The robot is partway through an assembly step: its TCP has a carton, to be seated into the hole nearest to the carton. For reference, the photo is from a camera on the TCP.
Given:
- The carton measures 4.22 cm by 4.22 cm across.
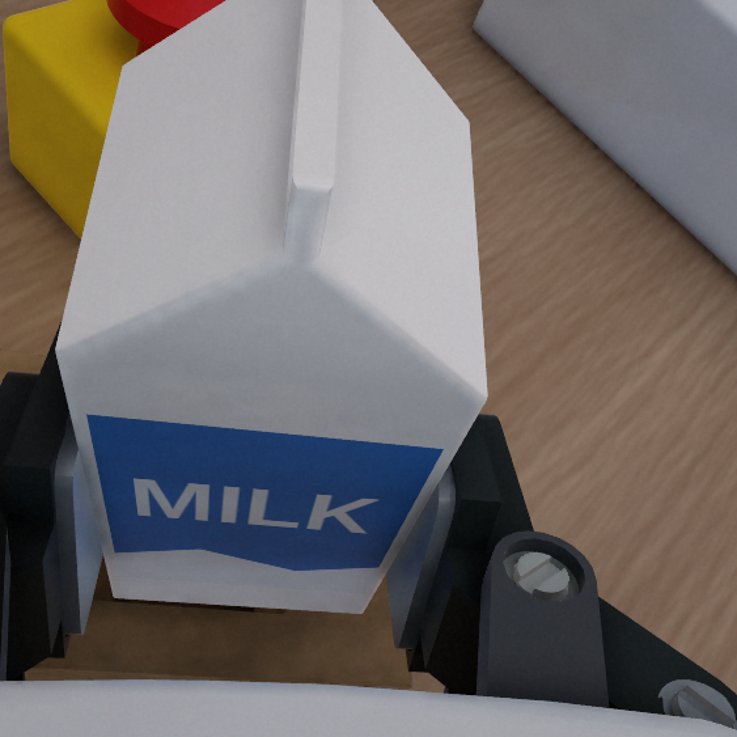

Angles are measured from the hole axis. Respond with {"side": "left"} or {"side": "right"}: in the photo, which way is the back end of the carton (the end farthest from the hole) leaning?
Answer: {"side": "left"}
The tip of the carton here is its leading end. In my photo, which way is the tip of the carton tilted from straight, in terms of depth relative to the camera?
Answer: Away from the camera
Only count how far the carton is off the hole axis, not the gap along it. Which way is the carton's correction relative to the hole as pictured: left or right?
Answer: Left
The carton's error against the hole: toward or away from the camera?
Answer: Toward
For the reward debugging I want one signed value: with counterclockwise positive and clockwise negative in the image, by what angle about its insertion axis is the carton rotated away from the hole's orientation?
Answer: -2°
